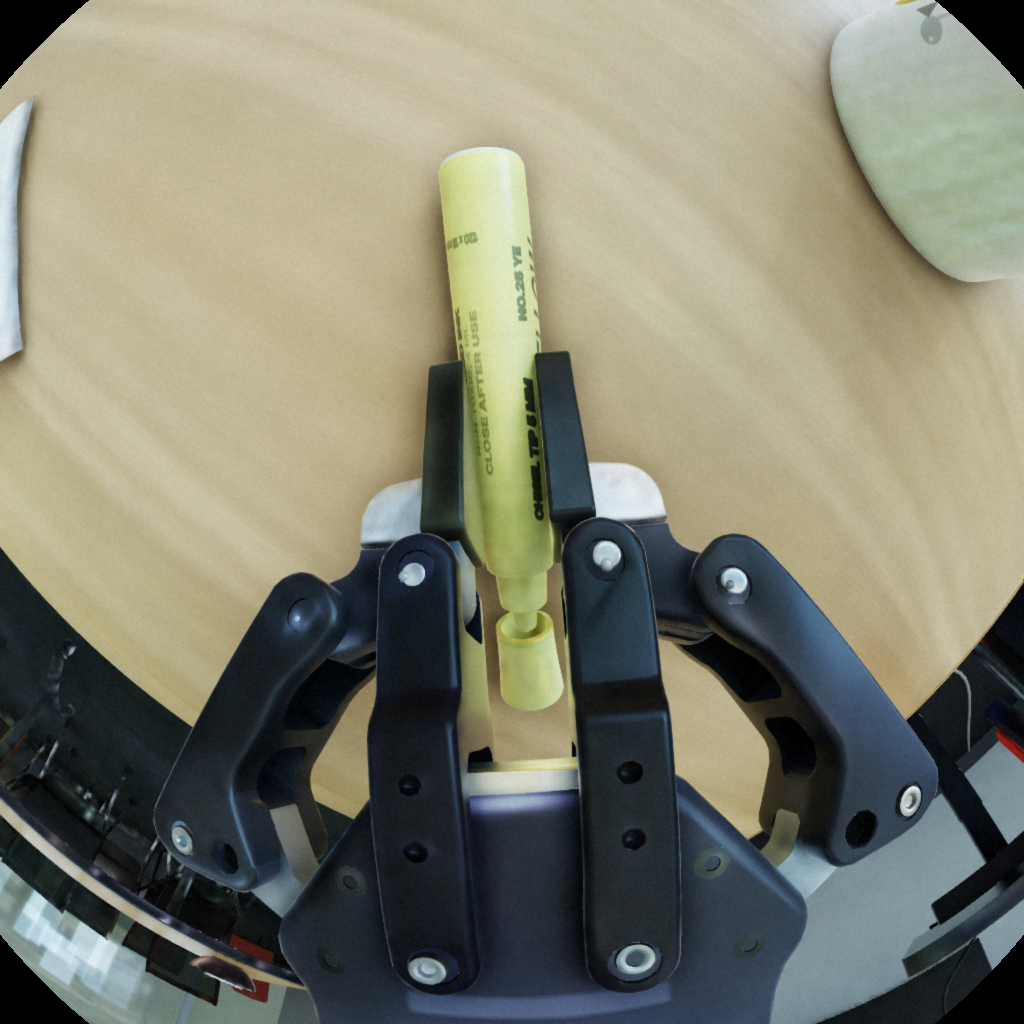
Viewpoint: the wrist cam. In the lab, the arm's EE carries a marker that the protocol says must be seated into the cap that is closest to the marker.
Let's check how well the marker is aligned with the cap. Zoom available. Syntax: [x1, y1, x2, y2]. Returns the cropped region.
[450, 500, 640, 690]
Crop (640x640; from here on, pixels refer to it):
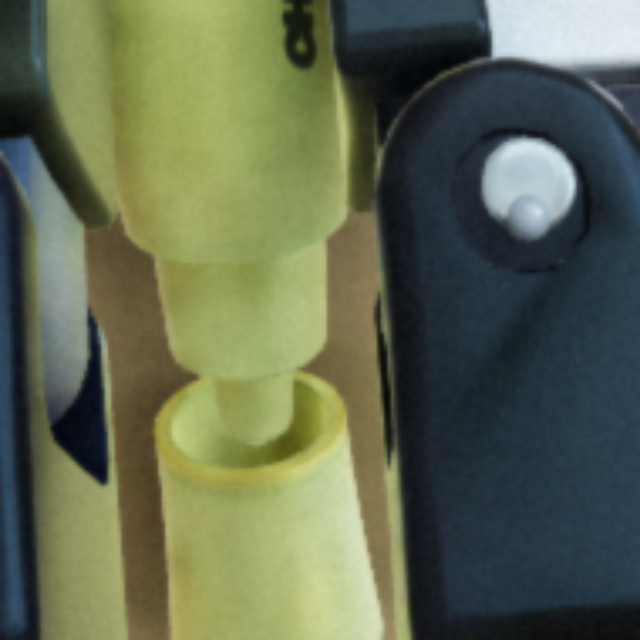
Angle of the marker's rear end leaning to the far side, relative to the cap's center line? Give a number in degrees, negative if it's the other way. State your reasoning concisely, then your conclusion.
Leading end at [258, 445]
30 mm back along its center line: [222, 68]
If it were straight, that would be at [213, 81]
The difference has a component of 13.0 px to the far side
At about 6.07 px/mm, that's 13.0 / 6.07 = 2.1 mm
Its rear end leans asin(2.1 / 30) = 4° that way, so its leading end points to the near side
Final answer: 4
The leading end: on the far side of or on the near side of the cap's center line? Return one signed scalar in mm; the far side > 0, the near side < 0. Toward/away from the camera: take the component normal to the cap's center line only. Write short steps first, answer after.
Leading end at [258, 445], cap at [249, 419]
Gap along the axis ≈ 2.6 mm
Pushed straight in, it lands at [261, 472]
Its miss has a component of 53.8 px to the near side
Scale that way ≈ 7.77 px/mm
Offset = 53.8 / 7.77 = 6.9 mm
Final answer: -6.9
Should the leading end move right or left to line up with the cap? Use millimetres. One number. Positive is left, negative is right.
0.4
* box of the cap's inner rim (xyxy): [172, 374, 327, 468]
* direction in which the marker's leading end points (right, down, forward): [0.09, 0.95, 0.31]
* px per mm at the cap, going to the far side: 7.4
